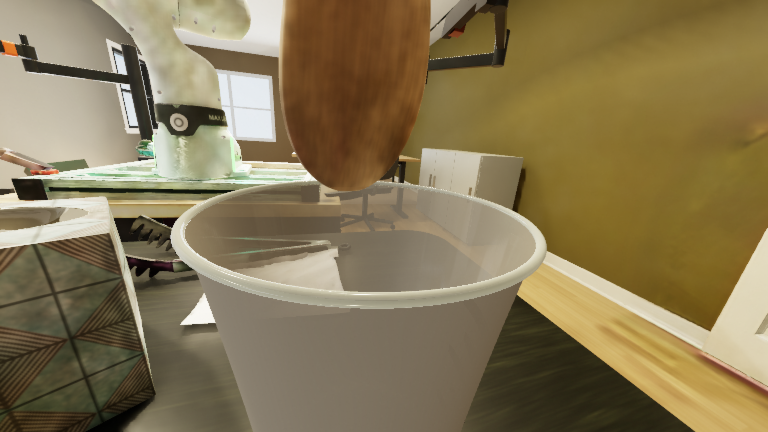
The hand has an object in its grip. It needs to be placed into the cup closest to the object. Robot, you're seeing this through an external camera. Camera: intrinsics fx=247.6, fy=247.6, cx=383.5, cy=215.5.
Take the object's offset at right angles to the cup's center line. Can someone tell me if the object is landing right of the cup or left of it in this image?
It's landing left of it.

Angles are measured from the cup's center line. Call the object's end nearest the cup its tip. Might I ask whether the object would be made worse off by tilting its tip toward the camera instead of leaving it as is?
No

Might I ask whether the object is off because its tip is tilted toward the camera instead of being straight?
No

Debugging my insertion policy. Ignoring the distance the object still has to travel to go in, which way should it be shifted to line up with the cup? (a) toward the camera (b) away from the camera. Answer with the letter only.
a

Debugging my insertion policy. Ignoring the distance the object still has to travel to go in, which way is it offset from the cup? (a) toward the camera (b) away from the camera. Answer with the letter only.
b

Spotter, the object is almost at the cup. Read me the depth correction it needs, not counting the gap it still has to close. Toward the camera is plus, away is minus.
+13.8 mm

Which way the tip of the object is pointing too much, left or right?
It points too much to the left.
